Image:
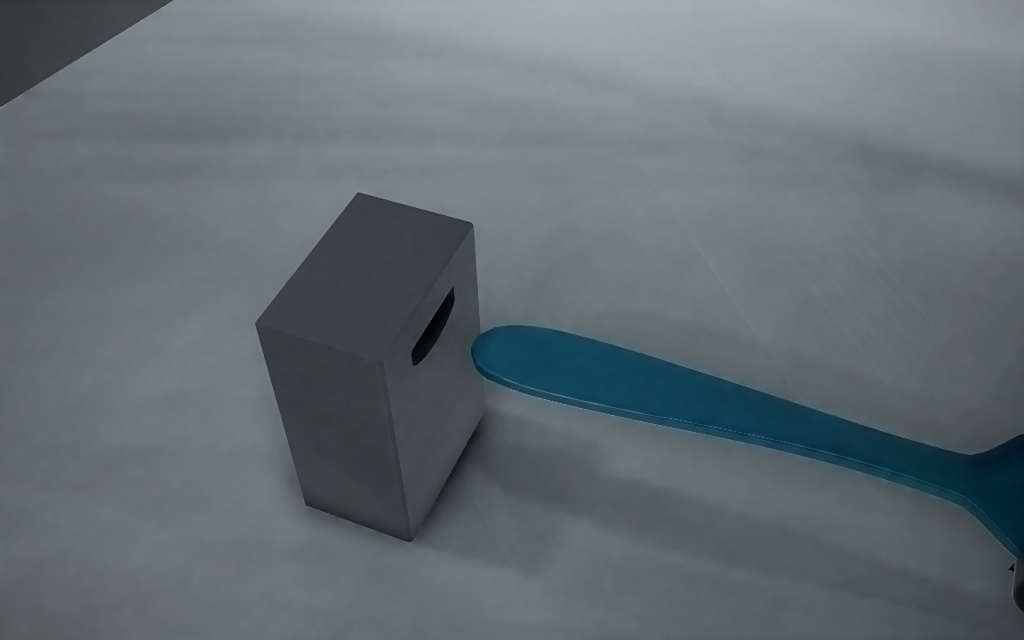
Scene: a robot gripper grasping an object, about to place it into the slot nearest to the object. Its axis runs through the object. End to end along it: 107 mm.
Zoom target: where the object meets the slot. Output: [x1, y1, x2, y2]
[370, 170, 770, 570]
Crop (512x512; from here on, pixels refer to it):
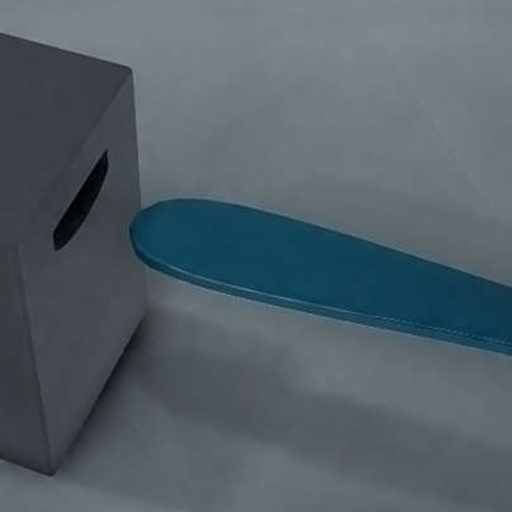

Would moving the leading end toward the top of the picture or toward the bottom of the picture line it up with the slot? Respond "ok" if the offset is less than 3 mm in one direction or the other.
ok

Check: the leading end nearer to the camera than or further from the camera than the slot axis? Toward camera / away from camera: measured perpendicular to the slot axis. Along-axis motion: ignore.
Further

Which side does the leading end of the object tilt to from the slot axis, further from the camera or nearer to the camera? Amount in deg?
Nearer, 4°

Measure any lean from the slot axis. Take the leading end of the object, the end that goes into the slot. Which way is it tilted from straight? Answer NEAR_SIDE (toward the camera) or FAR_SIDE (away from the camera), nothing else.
NEAR_SIDE

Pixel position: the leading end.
(133, 225)

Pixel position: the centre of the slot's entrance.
(82, 205)

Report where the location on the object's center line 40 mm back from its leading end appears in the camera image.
(461, 321)

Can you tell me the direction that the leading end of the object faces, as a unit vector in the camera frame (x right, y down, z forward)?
[-0.94, -0.27, 0.22]

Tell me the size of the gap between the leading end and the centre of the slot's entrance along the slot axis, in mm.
4.2 mm

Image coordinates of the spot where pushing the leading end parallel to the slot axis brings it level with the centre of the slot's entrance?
(101, 215)

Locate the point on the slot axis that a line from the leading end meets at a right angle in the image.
(115, 215)

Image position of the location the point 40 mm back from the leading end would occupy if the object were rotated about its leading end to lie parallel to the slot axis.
(460, 323)
